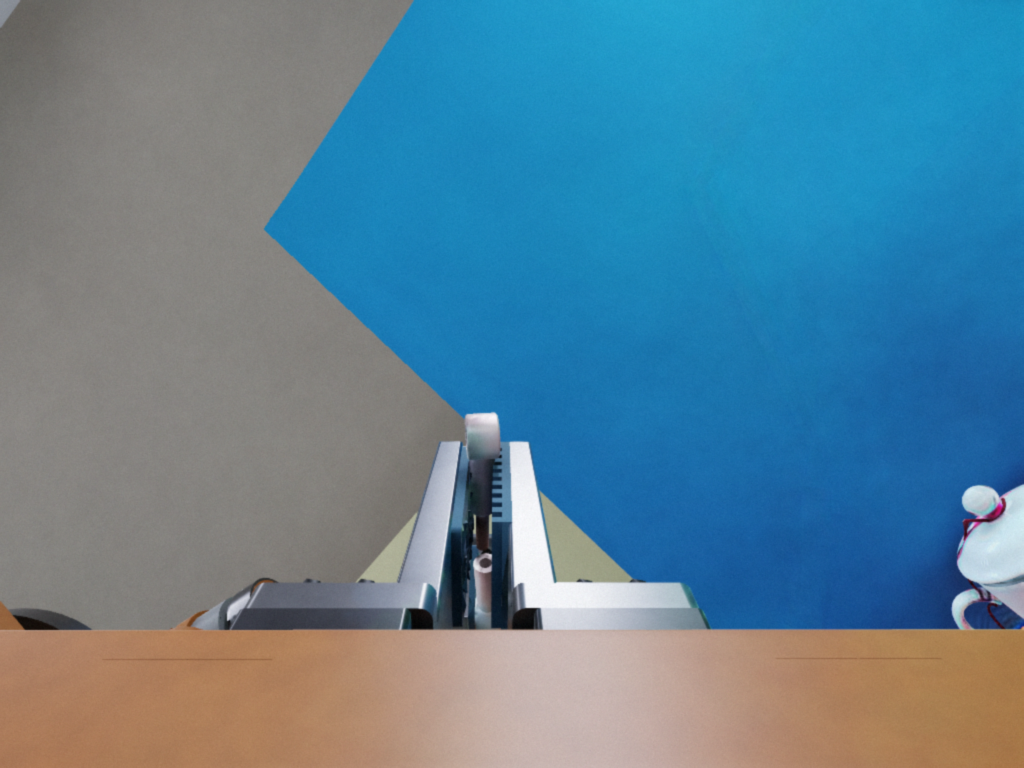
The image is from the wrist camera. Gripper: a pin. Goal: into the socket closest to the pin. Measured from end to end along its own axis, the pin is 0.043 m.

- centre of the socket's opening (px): (485, 563)
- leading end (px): (482, 546)
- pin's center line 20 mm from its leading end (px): (482, 491)
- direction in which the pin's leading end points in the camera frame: [-0.02, 0.80, 0.60]
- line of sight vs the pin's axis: 40°
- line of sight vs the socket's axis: 36°
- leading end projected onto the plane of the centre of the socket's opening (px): (482, 568)
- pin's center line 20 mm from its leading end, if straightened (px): (482, 493)

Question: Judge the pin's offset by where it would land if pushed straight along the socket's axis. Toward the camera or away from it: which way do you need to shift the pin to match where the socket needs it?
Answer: Away

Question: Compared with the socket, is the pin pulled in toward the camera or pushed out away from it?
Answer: Pulled in

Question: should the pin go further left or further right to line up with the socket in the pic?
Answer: further right

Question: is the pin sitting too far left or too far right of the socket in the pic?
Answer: too far left

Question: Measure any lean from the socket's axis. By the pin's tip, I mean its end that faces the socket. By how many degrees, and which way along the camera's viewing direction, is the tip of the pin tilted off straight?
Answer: 2° toward the camera
